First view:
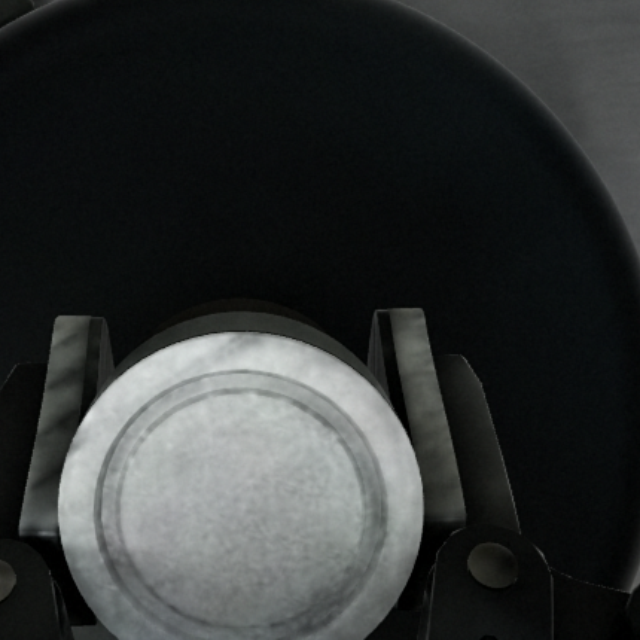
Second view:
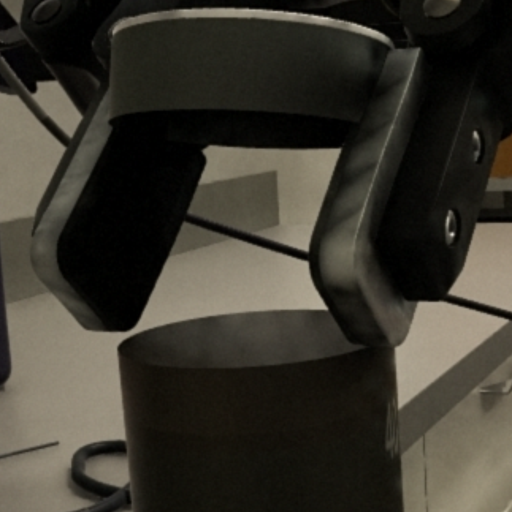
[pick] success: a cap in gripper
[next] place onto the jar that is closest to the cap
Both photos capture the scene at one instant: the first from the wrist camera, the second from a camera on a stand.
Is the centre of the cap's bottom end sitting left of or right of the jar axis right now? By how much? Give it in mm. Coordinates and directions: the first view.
Right, 0.4 mm
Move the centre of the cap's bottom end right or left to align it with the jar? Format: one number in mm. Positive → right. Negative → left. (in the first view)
-0.4
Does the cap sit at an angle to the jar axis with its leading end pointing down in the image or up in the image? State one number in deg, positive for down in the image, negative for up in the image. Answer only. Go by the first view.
-11
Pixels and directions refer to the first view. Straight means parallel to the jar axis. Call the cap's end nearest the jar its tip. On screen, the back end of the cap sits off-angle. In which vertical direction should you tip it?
Up
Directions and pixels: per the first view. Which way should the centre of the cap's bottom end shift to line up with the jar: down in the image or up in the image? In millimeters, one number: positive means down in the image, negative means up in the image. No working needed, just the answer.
-2.5
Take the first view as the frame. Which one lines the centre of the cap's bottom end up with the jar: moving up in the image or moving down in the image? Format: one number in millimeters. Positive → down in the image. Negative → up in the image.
-2.5
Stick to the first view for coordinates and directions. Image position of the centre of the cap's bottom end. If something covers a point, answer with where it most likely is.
(241, 474)
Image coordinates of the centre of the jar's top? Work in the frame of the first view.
(239, 430)
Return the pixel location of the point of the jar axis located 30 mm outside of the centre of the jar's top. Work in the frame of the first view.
(238, 454)
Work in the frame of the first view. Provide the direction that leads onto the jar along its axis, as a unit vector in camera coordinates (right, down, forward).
[0.00, 0.05, 1.00]
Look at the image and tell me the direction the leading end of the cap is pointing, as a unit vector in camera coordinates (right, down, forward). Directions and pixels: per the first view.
[0.00, -0.14, 0.99]
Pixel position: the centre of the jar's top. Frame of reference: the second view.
(256, 334)
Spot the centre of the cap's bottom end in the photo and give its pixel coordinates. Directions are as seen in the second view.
(250, 131)
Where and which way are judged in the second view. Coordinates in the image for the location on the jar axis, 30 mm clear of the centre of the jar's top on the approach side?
(243, 128)
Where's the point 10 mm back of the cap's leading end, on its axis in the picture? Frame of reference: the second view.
(253, 62)
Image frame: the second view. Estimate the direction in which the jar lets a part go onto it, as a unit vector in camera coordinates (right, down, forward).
[0.05, 0.98, 0.17]
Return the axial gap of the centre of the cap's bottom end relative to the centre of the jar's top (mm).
29.4 mm
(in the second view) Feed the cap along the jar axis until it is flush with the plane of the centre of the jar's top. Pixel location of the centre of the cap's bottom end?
(263, 330)
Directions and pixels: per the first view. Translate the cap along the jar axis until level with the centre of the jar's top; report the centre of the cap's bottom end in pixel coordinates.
(241, 447)
